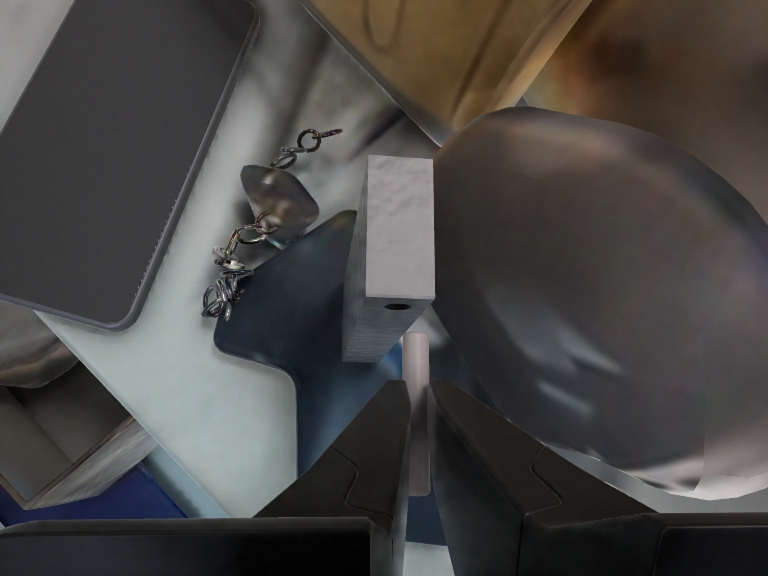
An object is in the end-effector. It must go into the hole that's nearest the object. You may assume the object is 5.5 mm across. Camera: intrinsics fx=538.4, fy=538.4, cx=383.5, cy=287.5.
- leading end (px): [415, 332]
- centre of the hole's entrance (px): [397, 306]
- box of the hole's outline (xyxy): [383, 303, 411, 310]
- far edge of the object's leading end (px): [415, 333]
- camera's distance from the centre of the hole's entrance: 11.9 cm
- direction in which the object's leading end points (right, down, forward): [0.01, -0.98, 0.19]
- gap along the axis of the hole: 6 mm
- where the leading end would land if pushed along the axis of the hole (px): [415, 304]
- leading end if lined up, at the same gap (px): [397, 334]

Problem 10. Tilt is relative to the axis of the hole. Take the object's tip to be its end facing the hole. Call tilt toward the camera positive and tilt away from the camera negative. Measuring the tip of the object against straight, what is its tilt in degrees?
+4.3°

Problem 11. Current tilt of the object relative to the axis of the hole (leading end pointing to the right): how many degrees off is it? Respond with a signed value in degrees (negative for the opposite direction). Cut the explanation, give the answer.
0.0

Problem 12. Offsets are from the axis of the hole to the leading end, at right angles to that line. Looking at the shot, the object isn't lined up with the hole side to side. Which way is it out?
Right

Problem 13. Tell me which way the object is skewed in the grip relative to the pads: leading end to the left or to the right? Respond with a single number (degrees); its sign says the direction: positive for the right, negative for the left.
0.6

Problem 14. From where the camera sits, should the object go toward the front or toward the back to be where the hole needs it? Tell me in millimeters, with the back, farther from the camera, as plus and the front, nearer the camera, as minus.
+2 mm

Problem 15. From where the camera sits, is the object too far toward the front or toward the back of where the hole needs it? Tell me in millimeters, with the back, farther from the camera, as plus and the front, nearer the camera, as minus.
-2 mm
